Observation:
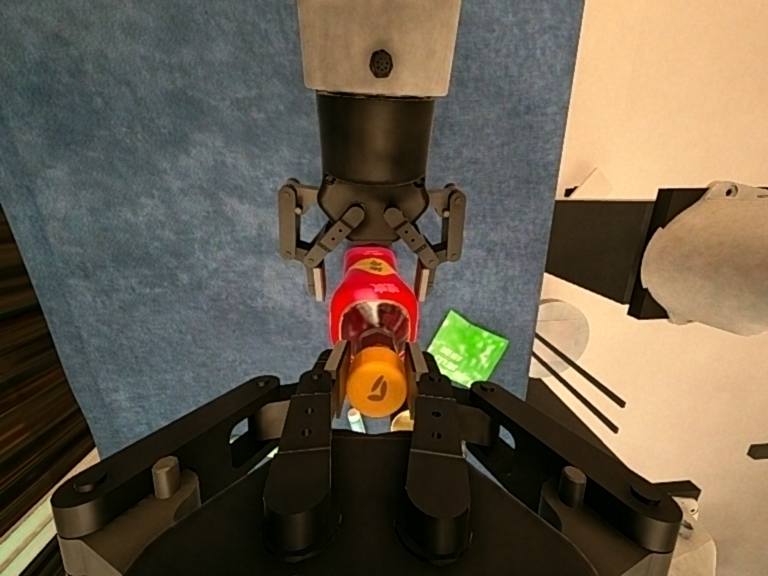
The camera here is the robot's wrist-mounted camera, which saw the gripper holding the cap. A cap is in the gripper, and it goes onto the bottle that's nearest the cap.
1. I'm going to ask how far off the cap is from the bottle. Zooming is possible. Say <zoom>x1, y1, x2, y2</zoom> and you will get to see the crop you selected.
<zoom>320, 310, 420, 410</zoom>
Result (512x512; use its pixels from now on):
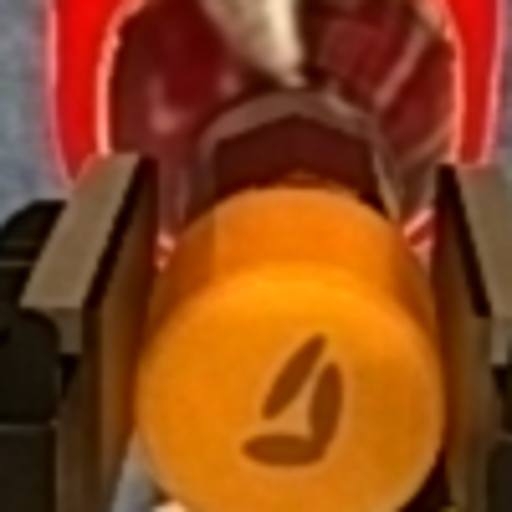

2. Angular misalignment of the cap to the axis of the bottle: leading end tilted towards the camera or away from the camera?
away

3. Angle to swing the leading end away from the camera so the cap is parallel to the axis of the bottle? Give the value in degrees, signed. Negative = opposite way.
-6

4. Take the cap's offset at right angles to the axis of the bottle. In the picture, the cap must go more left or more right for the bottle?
More right

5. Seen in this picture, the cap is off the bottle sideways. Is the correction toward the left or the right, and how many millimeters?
Toward the right, 1.0 mm

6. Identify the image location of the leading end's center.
(292, 320)

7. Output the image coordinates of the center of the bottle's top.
(297, 275)

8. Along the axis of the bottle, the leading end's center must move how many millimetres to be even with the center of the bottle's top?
4.6 mm

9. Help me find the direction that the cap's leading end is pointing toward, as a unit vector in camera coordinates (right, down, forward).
[-0.01, -0.21, 0.98]

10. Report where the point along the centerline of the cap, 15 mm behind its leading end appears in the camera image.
(290, 397)

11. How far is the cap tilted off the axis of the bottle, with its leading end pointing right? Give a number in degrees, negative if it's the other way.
3

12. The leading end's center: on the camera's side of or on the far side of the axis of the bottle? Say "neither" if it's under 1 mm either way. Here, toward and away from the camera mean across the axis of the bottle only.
far side

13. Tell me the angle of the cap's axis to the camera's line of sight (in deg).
28°
